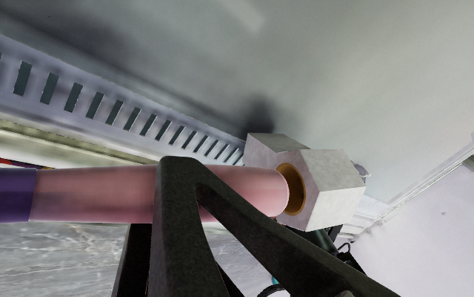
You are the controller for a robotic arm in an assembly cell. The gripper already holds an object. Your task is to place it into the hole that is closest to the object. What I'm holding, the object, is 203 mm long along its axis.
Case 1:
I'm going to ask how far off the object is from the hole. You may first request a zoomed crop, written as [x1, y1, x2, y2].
[40, 7, 330, 297]
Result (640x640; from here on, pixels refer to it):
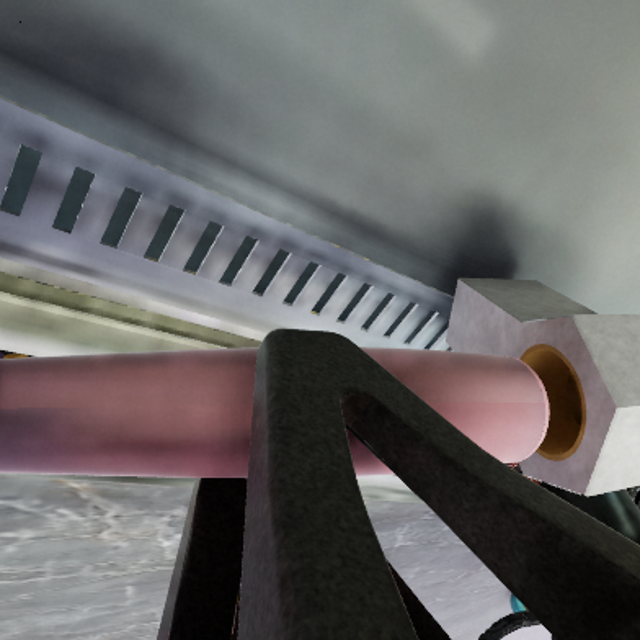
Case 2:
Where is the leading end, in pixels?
(507, 405)
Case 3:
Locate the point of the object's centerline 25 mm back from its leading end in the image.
(444, 411)
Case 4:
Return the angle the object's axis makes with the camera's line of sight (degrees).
36
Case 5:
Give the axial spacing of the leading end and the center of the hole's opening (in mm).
13.2
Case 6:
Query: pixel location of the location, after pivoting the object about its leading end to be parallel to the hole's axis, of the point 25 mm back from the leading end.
(422, 414)
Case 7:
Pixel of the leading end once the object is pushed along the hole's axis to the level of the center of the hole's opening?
(547, 401)
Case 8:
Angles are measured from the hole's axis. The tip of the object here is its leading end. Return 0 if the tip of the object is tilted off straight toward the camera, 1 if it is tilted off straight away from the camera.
1
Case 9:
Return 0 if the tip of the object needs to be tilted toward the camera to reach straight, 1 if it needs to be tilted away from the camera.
0
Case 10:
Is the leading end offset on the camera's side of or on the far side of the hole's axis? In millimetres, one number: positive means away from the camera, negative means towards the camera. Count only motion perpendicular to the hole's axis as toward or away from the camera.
-0.6
